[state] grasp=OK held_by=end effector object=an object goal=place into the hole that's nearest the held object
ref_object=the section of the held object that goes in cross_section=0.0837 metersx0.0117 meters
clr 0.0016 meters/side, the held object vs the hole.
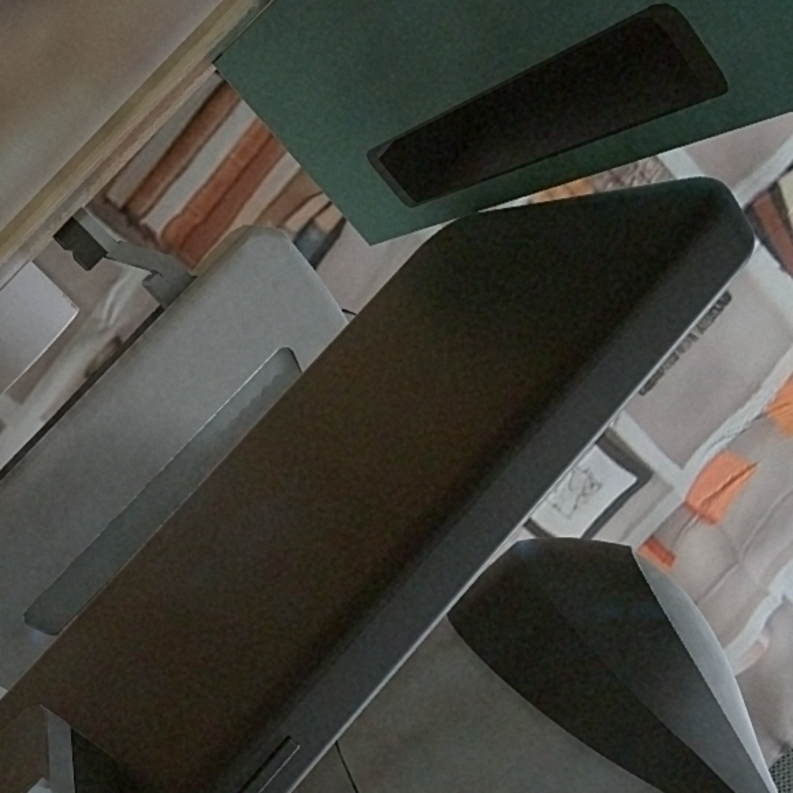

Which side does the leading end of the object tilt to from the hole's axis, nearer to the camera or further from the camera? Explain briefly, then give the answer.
If it were straight, the object would be seen about 58° from end-on
It's seen about 60° from end-on
Its tail end leans 60 - 58 = 2° further from the camera, so its leading end points nearer to the camera
So: Nearer

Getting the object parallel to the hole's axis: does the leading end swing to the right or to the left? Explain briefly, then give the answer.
Leading end at (586, 216)
50 mm back along its center line: (408, 414)
If it were straight, that would be at (416, 417)
The difference has a component of 7.8 px to the left
At about 5.7 px/mm, that's 7.8 / 5.7 = 1.4 mm
Its tail end leans asin(1.4 / 50) = 2° that way, so its leading end points to the right
So: Left

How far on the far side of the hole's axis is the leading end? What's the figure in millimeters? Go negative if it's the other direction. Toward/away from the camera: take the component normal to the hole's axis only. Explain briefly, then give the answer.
Leading end at (586, 216), hole at (506, 129)
Gap along the axis ≈ 1.7 mm
Pushed straight in, it lands at (592, 210)
Its miss has a component of 4.1 px further from the camera
Scale that way ≈ 3.26 px/mm
Offset = 4.1 / 3.26 = 1.3 mm
So: 1.3

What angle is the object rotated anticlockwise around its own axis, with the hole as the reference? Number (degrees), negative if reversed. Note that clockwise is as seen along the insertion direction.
-4

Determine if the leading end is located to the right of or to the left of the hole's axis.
Right

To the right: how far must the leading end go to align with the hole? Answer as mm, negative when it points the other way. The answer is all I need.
-21.4

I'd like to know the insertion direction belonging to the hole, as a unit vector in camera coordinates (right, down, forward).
[0.64, -0.75, 0.16]
